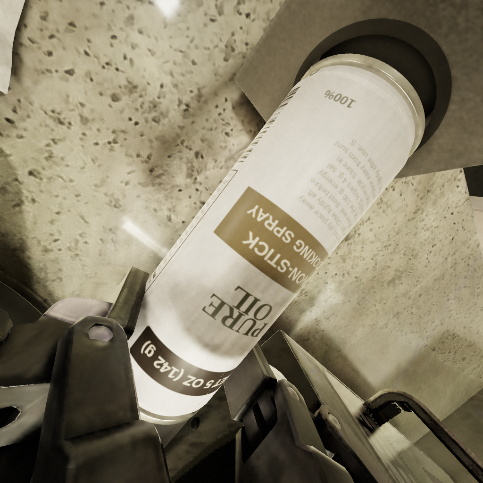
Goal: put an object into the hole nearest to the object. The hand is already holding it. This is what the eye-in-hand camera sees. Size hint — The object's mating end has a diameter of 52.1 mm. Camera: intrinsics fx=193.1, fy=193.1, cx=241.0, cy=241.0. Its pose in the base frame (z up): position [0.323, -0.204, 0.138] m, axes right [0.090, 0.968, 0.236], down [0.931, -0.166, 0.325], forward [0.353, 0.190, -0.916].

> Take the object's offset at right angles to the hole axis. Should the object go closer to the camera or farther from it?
Farther
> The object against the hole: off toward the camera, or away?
toward the camera
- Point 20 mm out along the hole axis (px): [330, 148]
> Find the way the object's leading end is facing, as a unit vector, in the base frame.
[-0.70, 0.71, -0.05]
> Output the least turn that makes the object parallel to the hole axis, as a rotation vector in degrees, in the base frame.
[-11, -11, -3]
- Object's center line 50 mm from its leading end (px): [272, 220]
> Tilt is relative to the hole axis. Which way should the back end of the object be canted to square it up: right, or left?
It should be canted right.
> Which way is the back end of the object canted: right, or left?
It's canted left.
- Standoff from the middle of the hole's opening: 8.3 mm
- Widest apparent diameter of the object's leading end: 134 px
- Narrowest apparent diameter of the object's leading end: 107 px
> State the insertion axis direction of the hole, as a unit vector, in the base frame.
[-0.62, 0.72, -0.32]
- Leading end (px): [350, 122]
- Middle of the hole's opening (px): [352, 116]
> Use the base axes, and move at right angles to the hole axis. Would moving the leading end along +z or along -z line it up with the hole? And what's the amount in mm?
-z, 3.5 mm
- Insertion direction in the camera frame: [0.56, -0.80, 0.21]
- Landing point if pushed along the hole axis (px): [359, 108]
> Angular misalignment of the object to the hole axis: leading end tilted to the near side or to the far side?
Near side
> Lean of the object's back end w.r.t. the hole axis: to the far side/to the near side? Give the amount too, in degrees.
Far side, 15 degrees
